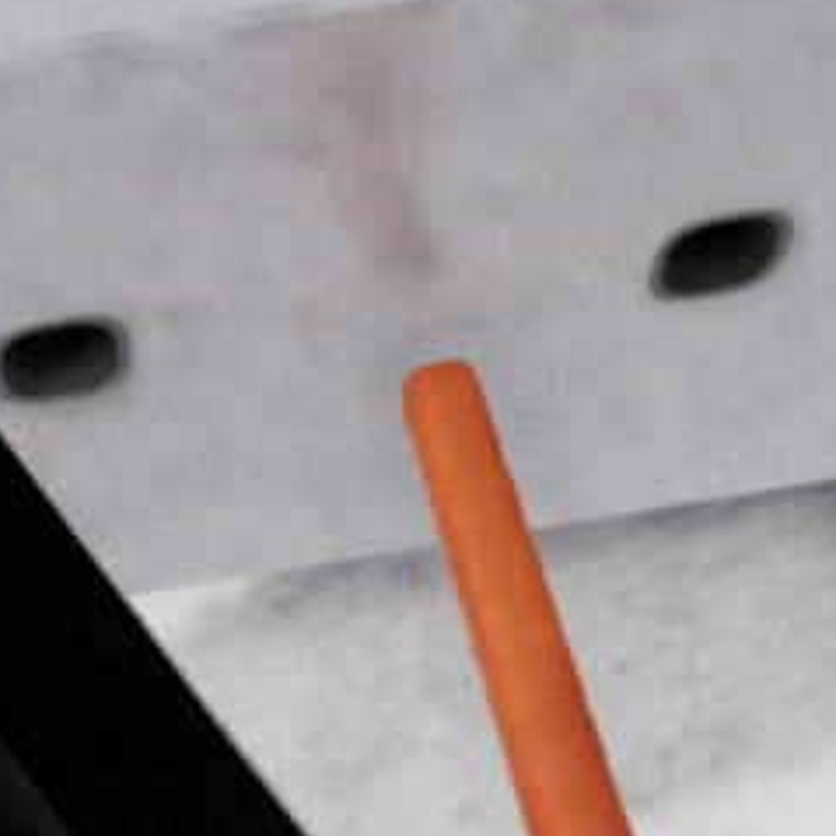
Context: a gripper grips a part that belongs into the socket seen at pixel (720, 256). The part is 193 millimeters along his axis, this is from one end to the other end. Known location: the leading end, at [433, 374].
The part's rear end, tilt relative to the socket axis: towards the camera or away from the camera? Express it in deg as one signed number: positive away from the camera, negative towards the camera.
6
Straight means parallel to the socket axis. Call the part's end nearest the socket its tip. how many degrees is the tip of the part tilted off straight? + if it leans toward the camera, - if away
+6°
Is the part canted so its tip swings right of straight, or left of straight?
Left
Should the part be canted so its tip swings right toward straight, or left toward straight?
Right
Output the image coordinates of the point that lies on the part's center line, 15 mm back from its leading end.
[503, 596]
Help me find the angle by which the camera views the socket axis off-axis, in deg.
58
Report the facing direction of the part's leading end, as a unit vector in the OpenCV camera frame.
[-0.25, -0.92, 0.29]
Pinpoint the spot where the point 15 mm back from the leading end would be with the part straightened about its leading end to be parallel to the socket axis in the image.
[487, 590]
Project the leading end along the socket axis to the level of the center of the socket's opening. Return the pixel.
[417, 314]
